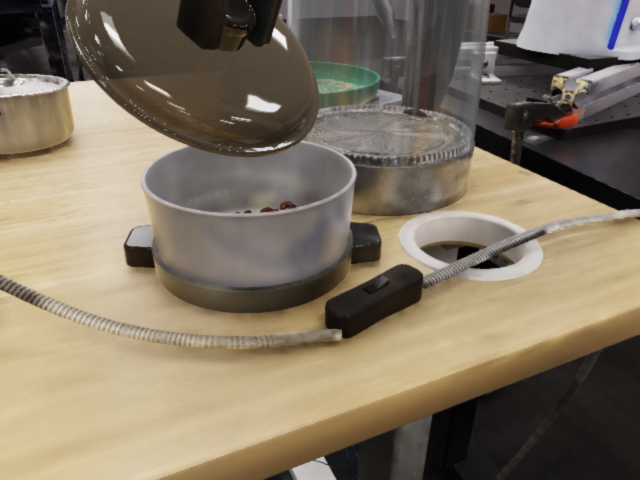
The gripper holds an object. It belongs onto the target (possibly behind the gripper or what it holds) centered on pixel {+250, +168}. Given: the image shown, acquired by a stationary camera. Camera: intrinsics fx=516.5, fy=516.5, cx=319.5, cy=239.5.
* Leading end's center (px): [206, 54]
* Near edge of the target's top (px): [257, 215]
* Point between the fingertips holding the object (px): [224, 36]
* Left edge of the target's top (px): [139, 174]
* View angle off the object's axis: 53 degrees
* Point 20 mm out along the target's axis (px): [248, 135]
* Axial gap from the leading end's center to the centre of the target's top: 68.0 mm
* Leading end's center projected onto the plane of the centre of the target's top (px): [218, 186]
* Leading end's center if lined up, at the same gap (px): [243, 46]

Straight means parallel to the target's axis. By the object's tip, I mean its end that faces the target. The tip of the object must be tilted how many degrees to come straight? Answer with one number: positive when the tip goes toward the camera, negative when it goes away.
+31°

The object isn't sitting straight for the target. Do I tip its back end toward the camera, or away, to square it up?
Away

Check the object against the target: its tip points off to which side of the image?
Left

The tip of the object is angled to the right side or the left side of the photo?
It is angled to the left side.

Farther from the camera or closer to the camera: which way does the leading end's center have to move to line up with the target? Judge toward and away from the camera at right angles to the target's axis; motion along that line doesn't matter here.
Farther

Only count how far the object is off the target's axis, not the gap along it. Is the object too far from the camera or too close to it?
Too close to the camera, by 24.6 mm.
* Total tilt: 39 degrees
